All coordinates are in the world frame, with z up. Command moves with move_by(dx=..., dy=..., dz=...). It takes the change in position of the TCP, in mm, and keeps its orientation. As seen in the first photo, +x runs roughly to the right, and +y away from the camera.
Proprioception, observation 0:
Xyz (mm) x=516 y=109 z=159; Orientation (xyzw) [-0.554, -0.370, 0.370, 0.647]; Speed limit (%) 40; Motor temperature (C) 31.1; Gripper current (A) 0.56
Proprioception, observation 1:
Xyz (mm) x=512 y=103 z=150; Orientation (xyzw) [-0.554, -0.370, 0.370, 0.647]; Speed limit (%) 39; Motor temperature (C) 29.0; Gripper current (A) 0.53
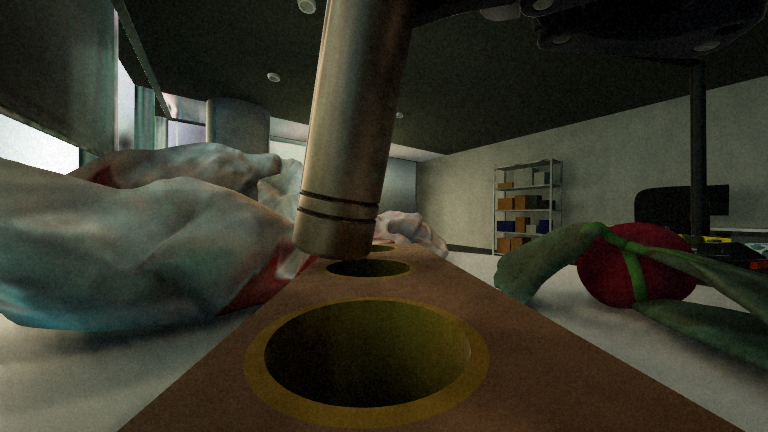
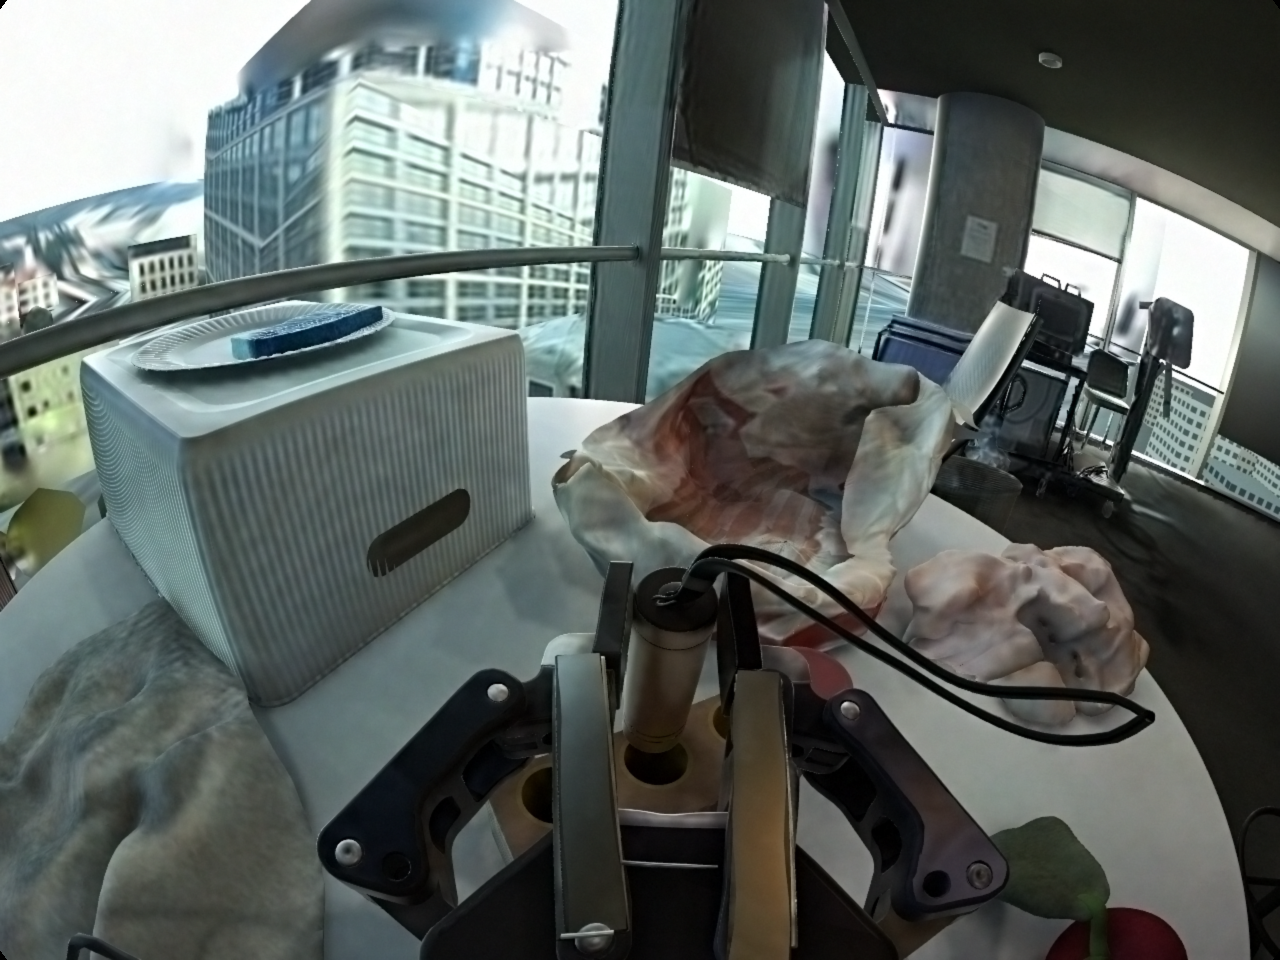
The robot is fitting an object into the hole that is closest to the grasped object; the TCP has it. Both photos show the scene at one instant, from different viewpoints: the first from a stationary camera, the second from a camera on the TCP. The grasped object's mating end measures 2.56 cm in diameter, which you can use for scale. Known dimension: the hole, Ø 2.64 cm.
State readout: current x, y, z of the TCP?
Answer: x=512 y=103 z=150

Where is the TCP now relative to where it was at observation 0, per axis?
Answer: x=-4 y=-6 z=-9
